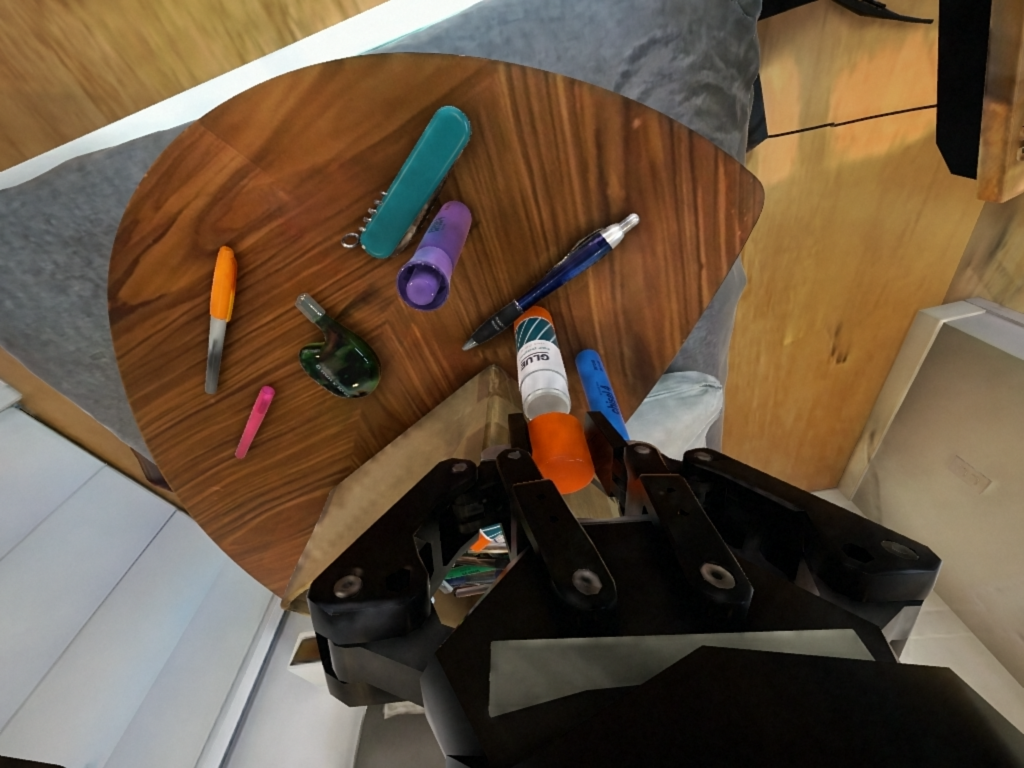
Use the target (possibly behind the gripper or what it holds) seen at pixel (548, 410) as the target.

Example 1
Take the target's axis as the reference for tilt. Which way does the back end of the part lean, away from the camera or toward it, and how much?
Away from the camera, 6 degrees.

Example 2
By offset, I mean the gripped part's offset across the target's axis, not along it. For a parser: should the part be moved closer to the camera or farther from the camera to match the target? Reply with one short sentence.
It should be moved farther from the camera.

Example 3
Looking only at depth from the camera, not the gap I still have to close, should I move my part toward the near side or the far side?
Toward the far side.

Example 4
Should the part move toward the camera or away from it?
away
